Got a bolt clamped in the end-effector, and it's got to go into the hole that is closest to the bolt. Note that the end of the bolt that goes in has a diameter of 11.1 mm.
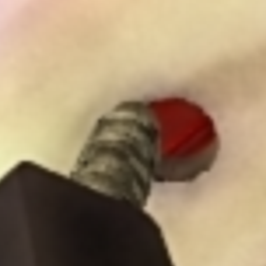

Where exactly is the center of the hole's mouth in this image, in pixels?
(173, 141)
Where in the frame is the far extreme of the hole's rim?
(161, 180)
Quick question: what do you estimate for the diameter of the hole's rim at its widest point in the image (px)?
88 px
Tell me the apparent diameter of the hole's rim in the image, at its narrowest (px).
82 px
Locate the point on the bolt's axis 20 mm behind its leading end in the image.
(109, 184)
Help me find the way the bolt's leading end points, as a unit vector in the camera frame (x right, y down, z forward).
[0.20, -0.23, 0.95]
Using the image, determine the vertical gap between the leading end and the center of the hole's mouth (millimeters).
0.9 mm
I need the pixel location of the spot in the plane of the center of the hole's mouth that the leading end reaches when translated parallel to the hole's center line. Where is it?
(134, 120)
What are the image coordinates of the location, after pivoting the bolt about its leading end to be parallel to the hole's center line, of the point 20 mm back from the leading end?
(115, 173)
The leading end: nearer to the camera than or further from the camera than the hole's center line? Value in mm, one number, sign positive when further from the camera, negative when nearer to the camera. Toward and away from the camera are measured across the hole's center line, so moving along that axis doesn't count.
-1.4
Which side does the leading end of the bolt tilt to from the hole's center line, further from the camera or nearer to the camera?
nearer
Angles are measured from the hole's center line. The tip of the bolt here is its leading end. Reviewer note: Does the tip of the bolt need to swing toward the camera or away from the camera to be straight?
The tip needs to swing 5.3° away from the camera.
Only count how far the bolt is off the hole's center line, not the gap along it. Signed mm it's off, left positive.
6.9 mm
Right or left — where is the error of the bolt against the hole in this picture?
Left
